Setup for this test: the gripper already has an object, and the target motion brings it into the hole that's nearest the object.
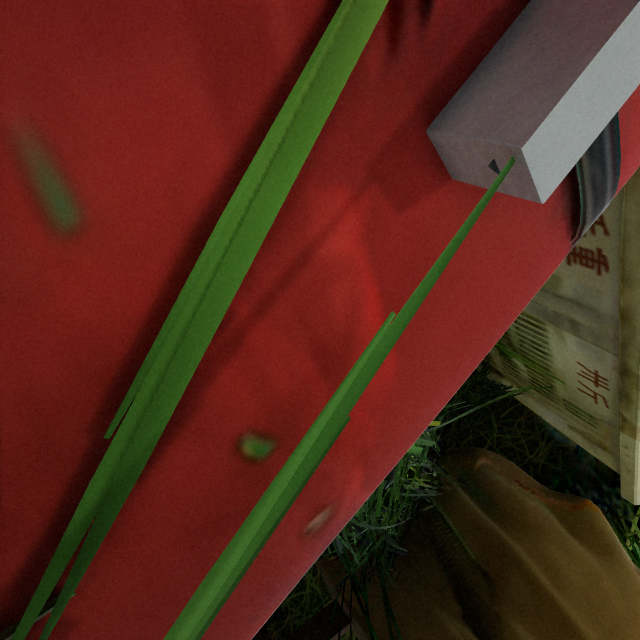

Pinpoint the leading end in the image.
[513, 158]
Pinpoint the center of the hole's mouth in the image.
[493, 167]
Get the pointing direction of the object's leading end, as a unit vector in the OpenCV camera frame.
[0.58, -0.81, 0.06]
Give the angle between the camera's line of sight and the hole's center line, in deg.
64 degrees
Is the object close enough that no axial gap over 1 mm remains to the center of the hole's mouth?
yes
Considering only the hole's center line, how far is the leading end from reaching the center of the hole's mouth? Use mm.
0.5 mm
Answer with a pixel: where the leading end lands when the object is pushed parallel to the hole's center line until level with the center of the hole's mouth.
[514, 156]
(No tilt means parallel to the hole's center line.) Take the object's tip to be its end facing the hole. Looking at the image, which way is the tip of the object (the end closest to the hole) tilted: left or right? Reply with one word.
left
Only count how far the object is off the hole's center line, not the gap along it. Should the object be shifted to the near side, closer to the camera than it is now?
No
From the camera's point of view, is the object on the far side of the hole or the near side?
The near side
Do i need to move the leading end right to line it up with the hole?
no
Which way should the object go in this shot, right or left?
It should go left.
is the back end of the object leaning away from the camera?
no
